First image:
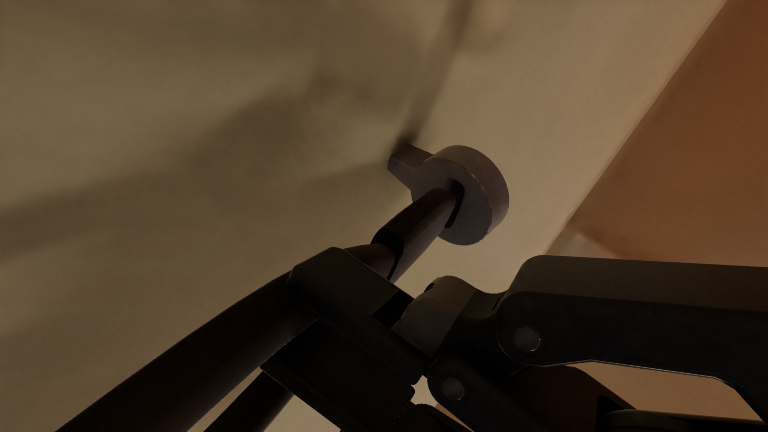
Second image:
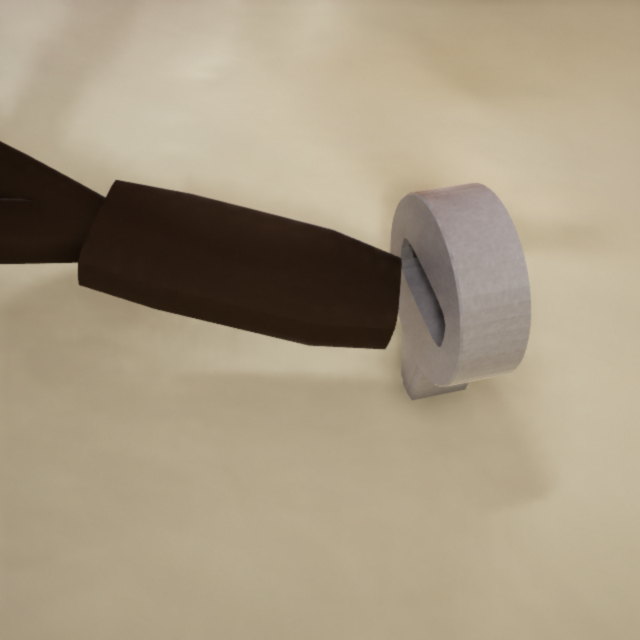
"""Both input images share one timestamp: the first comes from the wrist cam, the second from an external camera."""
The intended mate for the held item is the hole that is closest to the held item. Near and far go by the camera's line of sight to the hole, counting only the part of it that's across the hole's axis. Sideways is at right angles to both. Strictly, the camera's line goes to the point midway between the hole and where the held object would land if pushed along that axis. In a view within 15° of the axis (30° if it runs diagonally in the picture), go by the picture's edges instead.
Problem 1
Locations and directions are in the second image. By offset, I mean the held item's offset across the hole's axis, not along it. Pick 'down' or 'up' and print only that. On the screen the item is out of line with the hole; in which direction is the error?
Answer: down

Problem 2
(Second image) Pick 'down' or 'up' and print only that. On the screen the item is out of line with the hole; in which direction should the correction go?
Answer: up

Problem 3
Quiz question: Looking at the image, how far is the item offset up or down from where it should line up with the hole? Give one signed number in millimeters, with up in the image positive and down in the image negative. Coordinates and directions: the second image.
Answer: -1.8 mm

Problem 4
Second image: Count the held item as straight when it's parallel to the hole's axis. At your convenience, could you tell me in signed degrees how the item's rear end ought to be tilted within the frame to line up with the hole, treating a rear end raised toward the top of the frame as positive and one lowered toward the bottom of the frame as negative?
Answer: -22°

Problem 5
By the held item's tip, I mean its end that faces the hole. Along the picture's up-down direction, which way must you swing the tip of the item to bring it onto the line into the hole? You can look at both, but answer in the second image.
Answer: Upward

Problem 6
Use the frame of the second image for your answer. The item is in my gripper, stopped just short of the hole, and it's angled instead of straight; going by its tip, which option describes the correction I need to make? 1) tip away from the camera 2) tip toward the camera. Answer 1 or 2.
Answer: 1
